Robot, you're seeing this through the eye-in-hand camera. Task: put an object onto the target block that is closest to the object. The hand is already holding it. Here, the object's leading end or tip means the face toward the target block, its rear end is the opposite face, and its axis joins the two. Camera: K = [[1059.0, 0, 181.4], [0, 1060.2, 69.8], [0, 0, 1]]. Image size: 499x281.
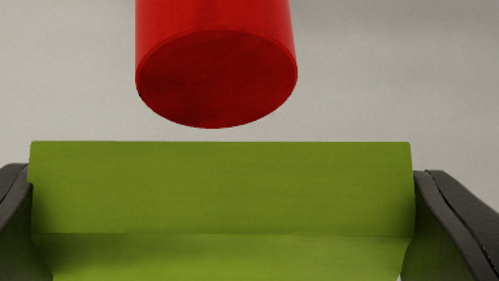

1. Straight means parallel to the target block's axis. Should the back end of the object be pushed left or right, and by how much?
Right, 3.6°
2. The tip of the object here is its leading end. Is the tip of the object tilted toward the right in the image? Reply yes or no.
yes
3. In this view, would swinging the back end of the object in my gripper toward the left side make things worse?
Yes
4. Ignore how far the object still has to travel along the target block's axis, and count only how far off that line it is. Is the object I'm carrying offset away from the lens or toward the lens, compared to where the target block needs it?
It's offset away from the lens.
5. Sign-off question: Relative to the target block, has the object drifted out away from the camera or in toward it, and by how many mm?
Out away from the camera, 2.4 mm
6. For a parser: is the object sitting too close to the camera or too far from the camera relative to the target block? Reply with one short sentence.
It is too far from the camera.
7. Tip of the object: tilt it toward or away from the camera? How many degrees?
Away, 11.8°
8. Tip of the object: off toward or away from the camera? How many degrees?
Toward, 11.8°
